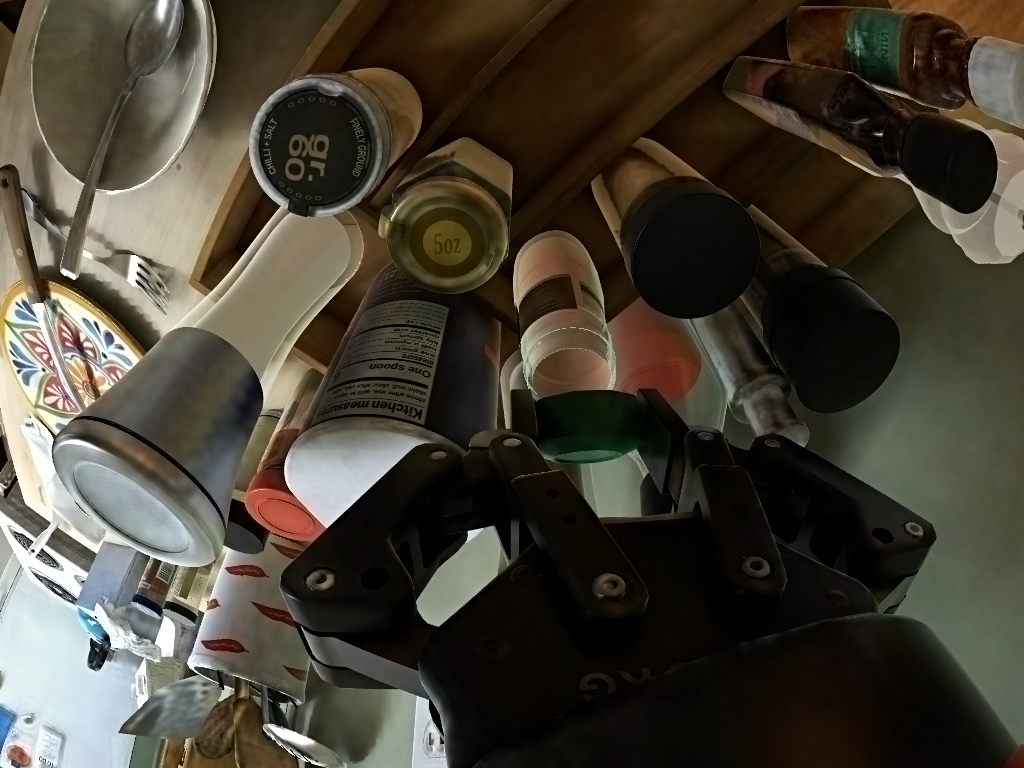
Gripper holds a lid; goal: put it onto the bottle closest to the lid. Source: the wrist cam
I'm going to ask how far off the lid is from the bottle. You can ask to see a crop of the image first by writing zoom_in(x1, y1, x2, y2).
zoom_in(460, 250, 710, 500)
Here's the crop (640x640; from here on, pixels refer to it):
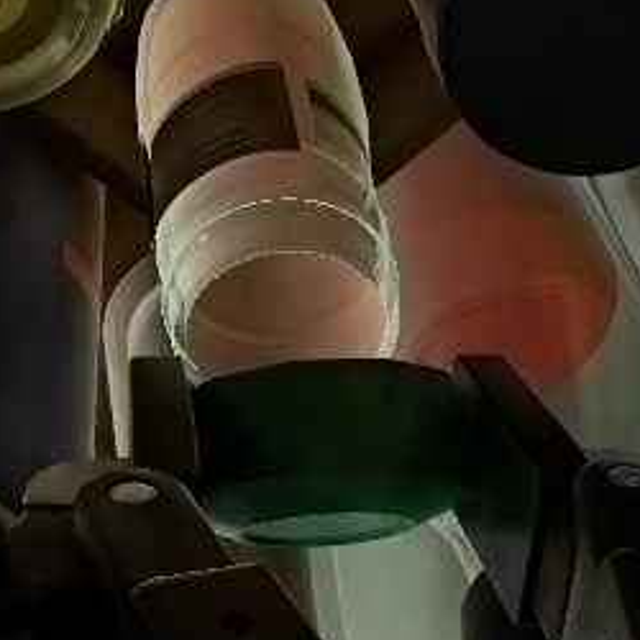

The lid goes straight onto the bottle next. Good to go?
No. Swing the lid's rear end 4° right and 30° closer to the camera, pivoting on its leading end. Shift the lid 2.8 mm left and 3.4 mm farther from the camera. Then slide it straight on.

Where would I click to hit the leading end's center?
(316, 405)

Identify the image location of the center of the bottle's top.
(286, 336)

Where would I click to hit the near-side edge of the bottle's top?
(271, 243)

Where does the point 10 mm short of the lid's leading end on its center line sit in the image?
(321, 476)

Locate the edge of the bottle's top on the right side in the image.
(401, 318)

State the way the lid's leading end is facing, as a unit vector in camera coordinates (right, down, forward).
[-0.03, -0.94, 0.34]

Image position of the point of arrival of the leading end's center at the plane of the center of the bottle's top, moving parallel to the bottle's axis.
(302, 316)

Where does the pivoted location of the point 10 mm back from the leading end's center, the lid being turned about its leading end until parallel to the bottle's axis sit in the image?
(324, 457)
